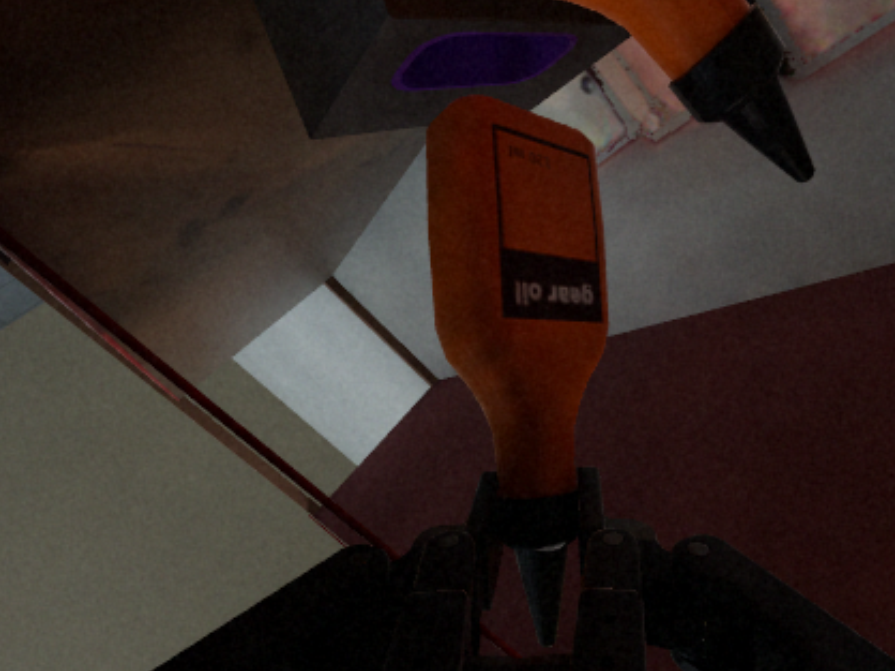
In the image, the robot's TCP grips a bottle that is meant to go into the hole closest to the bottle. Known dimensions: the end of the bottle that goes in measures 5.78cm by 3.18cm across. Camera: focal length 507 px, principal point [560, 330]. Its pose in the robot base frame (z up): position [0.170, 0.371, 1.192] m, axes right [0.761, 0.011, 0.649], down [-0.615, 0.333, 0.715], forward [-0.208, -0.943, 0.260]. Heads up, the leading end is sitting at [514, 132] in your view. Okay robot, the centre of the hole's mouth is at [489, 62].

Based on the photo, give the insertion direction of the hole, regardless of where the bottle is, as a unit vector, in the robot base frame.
[0.36, -0.17, -0.92]
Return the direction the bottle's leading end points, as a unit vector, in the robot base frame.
[0.52, -0.45, -0.72]
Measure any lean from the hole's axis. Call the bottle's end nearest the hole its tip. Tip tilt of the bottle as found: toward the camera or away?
As found, the tip is tilted 17° away from the camera.
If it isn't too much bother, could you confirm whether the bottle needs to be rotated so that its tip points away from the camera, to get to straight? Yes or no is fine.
No
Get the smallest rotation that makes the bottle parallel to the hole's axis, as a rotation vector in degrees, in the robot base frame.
[17, 13, 4]
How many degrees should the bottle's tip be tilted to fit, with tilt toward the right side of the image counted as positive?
-14°
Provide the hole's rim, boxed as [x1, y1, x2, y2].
[400, 34, 569, 88]
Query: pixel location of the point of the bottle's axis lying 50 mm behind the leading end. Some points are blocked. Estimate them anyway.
[523, 278]
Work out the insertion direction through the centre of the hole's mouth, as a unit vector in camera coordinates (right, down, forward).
[-0.33, -0.93, -0.15]
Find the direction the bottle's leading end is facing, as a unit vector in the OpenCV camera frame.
[-0.07, -0.99, 0.13]
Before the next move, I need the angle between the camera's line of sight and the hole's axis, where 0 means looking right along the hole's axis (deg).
70°
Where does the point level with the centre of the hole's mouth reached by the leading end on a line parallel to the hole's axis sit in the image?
[489, 62]
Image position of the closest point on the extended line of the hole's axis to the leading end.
[513, 132]
